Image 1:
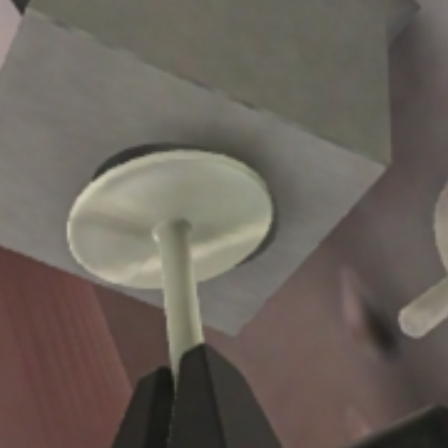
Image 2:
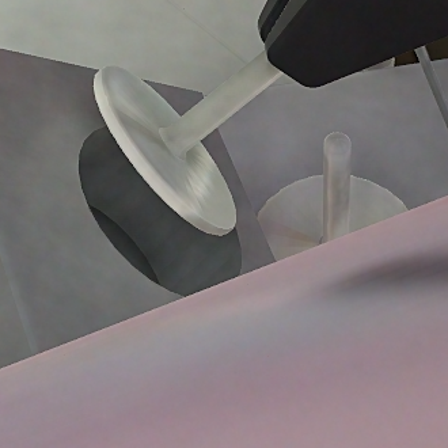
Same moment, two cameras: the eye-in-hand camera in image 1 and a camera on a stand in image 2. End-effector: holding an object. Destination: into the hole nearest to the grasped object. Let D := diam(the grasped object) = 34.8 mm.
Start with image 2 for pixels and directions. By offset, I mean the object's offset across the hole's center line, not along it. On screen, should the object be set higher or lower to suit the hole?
lower
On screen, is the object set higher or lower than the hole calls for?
higher
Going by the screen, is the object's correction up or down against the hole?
The correction is down on the screen.
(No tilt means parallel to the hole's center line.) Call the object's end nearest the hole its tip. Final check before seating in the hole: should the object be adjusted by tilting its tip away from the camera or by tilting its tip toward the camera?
It should be adjusted by tilting its tip 16.0° away from the camera.
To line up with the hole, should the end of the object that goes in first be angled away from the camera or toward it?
away
